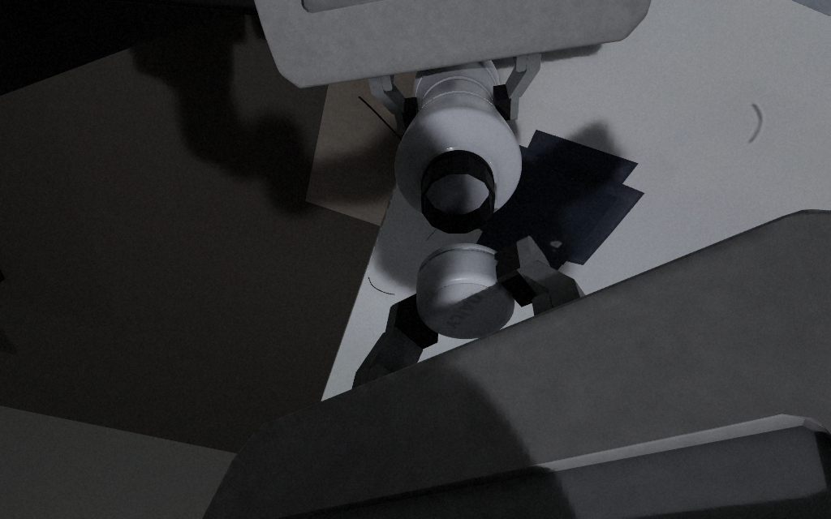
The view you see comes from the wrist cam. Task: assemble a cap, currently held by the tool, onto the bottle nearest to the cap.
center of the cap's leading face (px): (464, 278)
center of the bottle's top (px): (457, 204)
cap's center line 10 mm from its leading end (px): (464, 295)
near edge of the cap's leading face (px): (463, 242)
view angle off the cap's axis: 44 degrees
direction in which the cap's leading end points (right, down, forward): [0.07, -0.66, 0.75]
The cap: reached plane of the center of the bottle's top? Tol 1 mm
no
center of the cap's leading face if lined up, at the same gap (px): (458, 246)
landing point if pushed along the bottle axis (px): (462, 235)
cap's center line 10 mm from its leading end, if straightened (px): (464, 295)
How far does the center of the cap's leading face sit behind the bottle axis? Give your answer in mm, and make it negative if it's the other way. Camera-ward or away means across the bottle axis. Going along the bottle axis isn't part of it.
18
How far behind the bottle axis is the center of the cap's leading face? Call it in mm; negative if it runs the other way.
18
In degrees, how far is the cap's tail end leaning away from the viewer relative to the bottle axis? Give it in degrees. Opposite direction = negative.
0
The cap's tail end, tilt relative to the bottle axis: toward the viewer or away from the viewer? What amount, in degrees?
0 degrees
